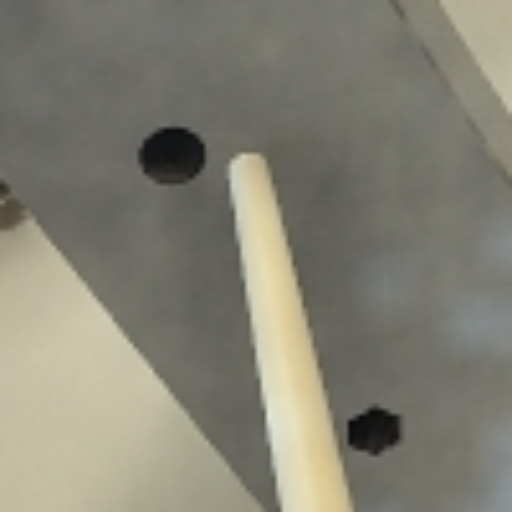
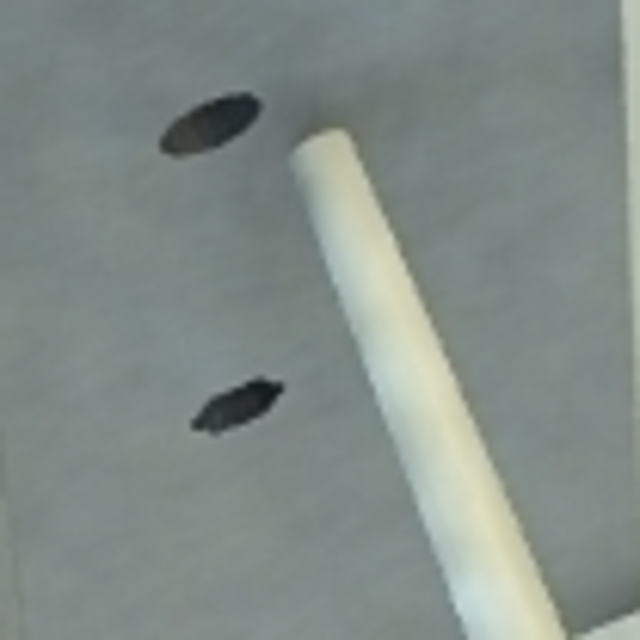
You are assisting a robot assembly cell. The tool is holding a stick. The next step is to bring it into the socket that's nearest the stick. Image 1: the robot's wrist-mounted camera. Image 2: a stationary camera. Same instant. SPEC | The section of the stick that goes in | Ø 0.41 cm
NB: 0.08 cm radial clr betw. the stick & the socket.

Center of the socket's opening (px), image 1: (172, 156)
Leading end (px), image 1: (247, 165)
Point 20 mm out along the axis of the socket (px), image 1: (189, 286)
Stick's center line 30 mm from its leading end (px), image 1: (297, 412)
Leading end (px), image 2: (315, 140)
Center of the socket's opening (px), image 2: (210, 125)
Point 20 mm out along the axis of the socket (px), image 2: (366, 453)
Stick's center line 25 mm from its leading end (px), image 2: (493, 578)
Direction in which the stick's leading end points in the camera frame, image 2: [-0.36, -0.89, 0.27]
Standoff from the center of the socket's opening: 1.4 mm
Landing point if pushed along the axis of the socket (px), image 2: (304, 118)
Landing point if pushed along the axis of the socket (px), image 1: (246, 157)
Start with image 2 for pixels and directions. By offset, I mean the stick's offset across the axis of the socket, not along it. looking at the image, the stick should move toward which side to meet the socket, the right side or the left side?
the left side
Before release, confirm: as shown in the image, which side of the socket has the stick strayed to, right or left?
Right
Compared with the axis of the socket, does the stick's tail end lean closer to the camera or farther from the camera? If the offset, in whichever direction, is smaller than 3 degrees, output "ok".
Farther
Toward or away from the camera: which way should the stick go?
Toward the camera
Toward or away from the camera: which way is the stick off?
Away from the camera
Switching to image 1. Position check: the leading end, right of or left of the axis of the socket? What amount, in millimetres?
Right, 6.1 mm
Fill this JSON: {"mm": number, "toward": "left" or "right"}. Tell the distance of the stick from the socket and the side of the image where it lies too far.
{"mm": 6.1, "toward": "right"}
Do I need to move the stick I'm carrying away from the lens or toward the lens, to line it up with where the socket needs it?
I need to move it toward the lens.
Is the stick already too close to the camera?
No
